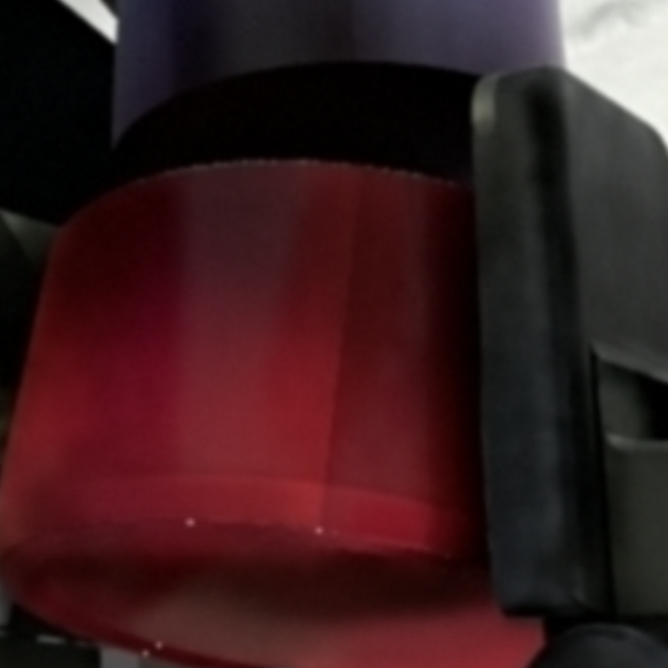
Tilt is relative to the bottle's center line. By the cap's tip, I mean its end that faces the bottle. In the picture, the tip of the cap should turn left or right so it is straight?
left
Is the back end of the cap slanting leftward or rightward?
It slants leftward.
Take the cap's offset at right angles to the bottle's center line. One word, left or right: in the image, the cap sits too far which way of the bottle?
left
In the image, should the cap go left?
No
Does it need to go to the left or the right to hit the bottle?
right
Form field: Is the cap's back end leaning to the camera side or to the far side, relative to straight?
The back end leans 5° to the camera side.
